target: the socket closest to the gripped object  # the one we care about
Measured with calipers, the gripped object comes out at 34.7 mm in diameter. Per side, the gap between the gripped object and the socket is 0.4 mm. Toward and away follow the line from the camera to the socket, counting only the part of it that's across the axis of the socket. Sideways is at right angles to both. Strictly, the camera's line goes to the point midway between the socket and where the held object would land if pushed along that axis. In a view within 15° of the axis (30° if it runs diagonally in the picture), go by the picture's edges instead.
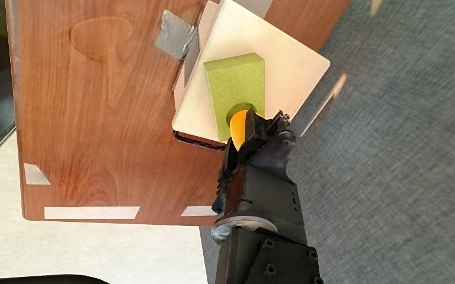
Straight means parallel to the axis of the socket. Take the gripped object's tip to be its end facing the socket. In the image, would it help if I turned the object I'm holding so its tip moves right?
No
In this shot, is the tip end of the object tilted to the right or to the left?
It's tilted to the right.
